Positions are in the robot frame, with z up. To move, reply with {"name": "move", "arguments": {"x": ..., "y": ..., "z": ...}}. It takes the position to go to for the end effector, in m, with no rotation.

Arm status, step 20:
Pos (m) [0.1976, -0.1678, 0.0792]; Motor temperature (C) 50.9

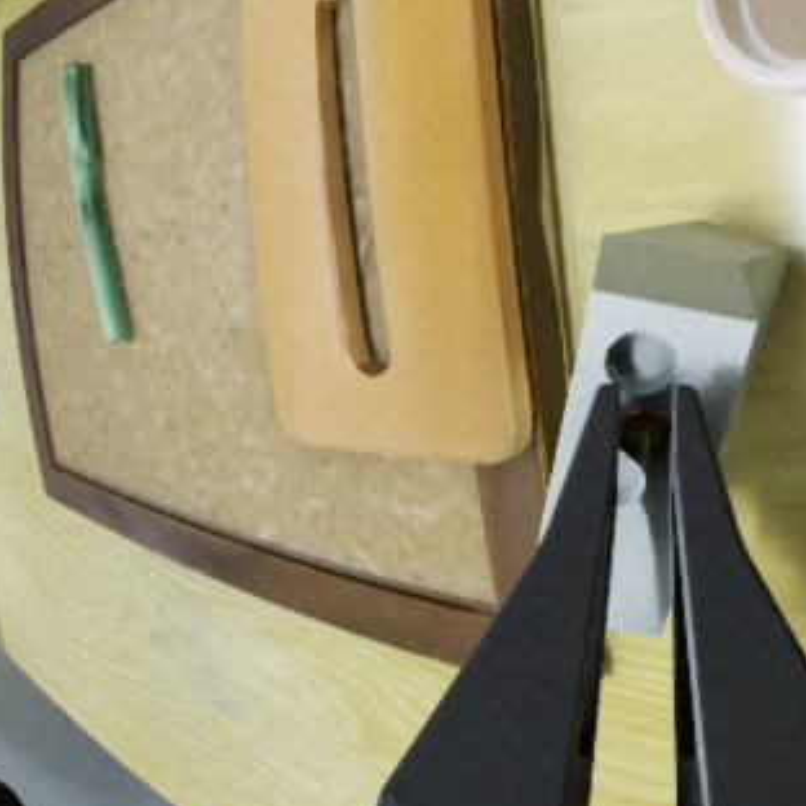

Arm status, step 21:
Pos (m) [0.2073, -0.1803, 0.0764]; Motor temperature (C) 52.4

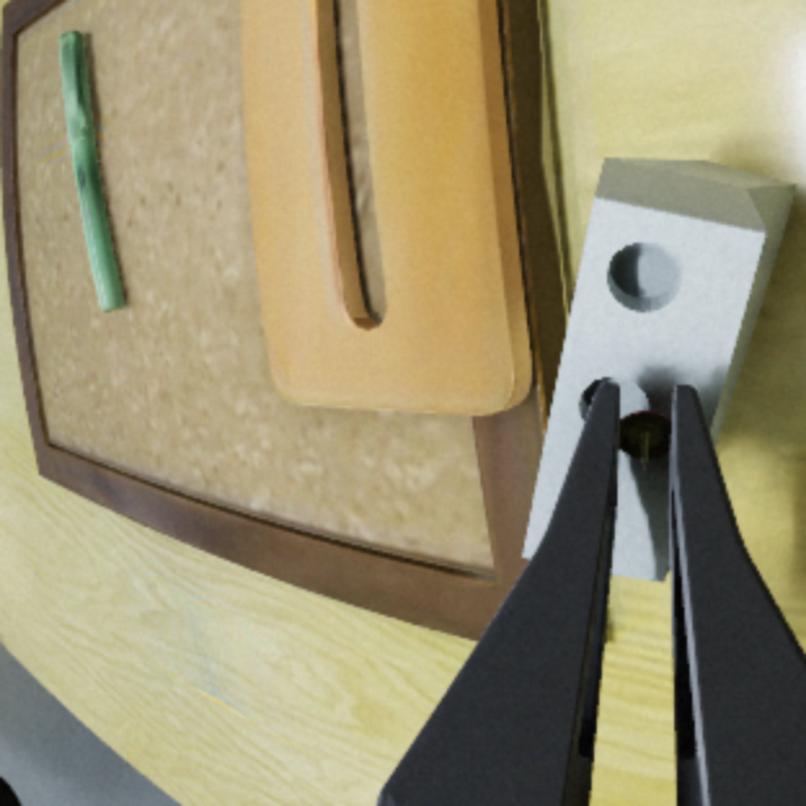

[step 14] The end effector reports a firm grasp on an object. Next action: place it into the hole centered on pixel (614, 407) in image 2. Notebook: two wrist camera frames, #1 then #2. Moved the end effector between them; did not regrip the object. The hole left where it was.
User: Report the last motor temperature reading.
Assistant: 52.4 C
